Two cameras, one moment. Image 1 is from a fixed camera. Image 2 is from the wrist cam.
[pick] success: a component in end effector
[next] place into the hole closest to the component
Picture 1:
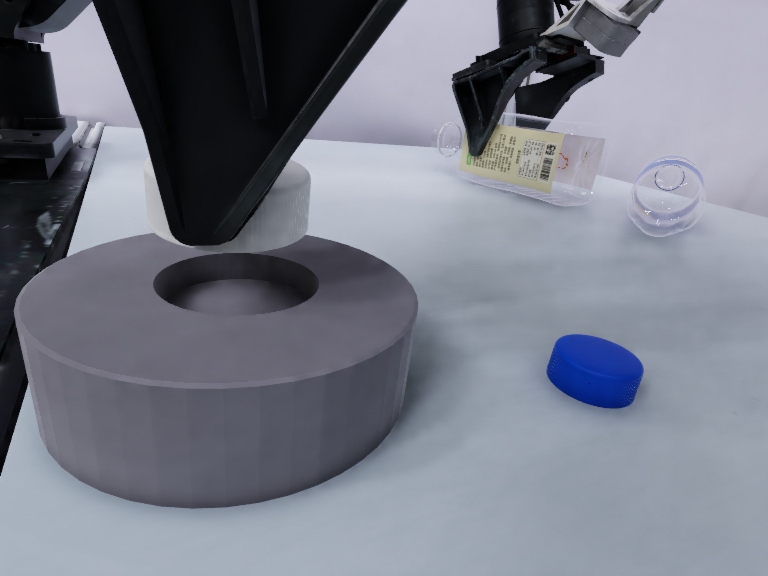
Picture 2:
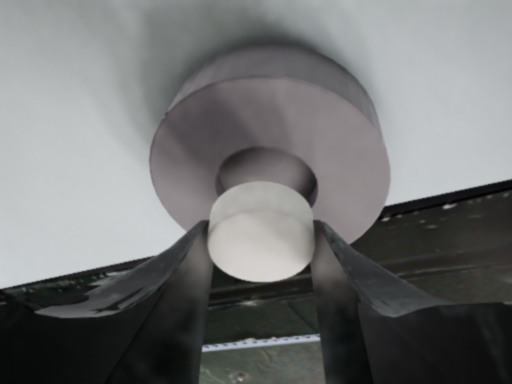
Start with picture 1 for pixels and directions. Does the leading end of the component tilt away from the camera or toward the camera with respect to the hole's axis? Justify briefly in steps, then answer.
If it were straight, the component would be seen about 74° from end-on
It's seen about 68° from end-on
Its back end leans 74 - 68 = 6° toward the camera, so its leading end points away from the camera
So: away
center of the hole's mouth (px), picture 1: (240, 279)
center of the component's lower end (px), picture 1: (231, 220)
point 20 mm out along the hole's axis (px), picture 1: (239, 214)
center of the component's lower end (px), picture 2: (261, 221)
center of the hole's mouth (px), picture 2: (265, 189)
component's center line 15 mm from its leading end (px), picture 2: (260, 248)
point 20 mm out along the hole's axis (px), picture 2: (260, 221)
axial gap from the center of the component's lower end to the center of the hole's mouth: 17.9 mm
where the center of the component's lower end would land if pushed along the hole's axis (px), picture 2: (265, 193)
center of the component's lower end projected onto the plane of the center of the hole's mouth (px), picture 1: (232, 279)
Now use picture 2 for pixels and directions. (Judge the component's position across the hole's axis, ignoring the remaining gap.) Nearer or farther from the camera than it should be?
farther
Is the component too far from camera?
Yes
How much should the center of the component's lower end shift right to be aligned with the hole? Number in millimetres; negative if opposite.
-0.3
